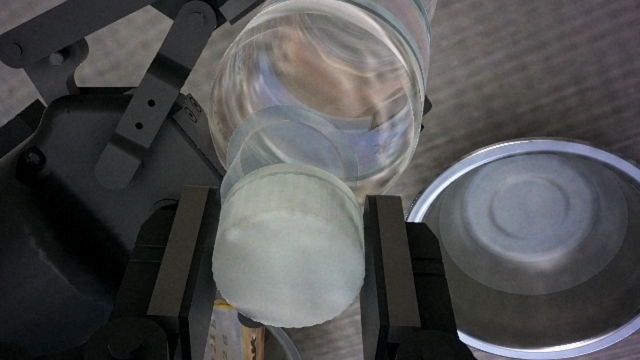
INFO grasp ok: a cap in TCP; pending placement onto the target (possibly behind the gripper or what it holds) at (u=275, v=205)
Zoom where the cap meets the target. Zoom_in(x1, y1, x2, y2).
zoom_in(150, 60, 450, 360)
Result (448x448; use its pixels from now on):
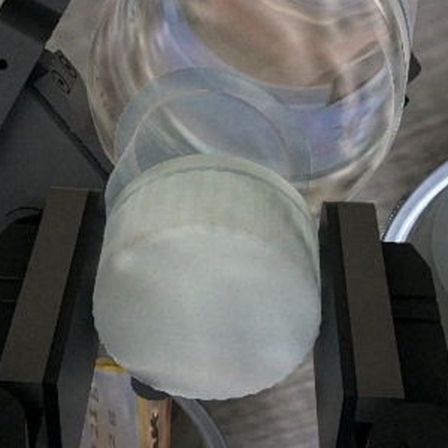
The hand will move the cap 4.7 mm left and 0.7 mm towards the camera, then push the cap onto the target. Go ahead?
Not yet. Tilt the cap's back end 8.8° left, pivoting on its leading end. Then make that move, and push it straight on.
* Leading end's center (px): (211, 246)
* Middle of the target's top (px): (187, 216)
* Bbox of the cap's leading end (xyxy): [104, 153, 318, 328]
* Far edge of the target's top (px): (163, 280)
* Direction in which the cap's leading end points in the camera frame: [0.02, -0.54, 0.84]
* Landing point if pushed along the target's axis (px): (216, 232)
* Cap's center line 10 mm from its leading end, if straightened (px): (196, 288)
